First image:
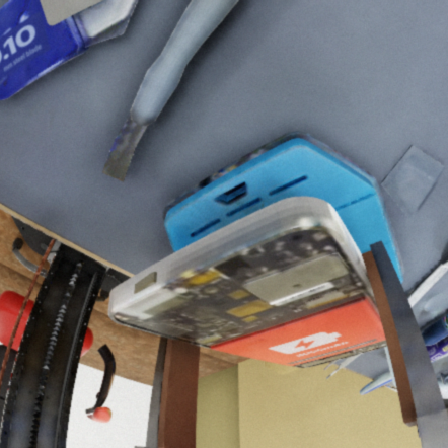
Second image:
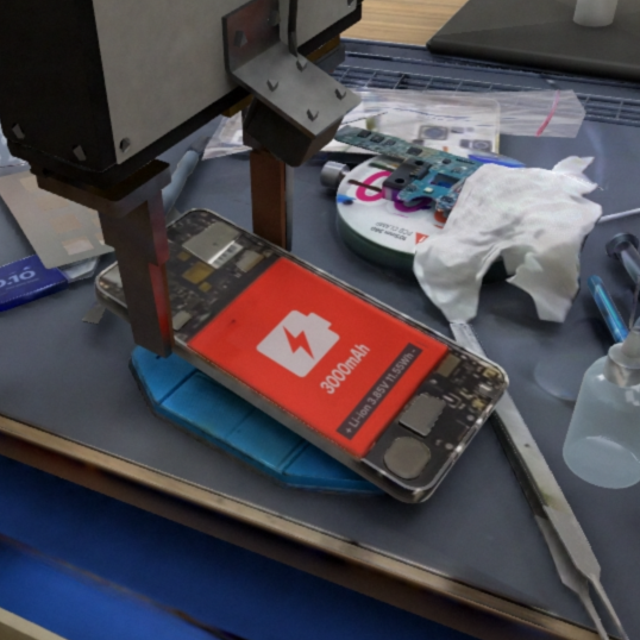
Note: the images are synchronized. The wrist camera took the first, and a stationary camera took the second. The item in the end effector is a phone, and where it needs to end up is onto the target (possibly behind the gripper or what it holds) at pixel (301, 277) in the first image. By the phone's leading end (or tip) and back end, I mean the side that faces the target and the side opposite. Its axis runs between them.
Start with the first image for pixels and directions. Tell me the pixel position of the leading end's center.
(307, 319)

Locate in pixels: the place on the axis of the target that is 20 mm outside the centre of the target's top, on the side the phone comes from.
(307, 314)

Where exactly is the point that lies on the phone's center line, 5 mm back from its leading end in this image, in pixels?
(309, 330)

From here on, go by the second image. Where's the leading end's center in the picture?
(289, 340)

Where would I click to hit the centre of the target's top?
(284, 371)

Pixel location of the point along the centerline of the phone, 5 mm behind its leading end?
(291, 332)

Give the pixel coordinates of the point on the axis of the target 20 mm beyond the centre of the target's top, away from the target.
(283, 334)

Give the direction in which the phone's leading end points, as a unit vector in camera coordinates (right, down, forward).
[-0.02, 0.68, 0.73]

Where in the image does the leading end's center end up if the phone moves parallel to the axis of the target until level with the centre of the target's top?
(289, 377)

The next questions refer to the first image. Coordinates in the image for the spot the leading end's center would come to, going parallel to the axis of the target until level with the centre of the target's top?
(301, 283)

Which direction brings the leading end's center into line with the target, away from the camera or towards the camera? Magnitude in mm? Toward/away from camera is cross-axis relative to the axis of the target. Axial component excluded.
4.5 mm towards

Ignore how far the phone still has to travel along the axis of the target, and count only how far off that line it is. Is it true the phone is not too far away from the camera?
No

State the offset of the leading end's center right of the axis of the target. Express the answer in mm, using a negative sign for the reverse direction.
-0.5

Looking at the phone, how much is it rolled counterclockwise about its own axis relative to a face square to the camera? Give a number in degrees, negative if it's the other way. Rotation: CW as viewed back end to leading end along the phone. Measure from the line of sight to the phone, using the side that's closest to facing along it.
20

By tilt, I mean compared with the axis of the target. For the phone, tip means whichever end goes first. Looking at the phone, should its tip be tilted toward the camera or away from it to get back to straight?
away

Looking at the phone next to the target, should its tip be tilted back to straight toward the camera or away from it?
Its tip should be tilted back away from the camera.

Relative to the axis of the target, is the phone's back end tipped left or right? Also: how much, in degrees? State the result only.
3 degrees right
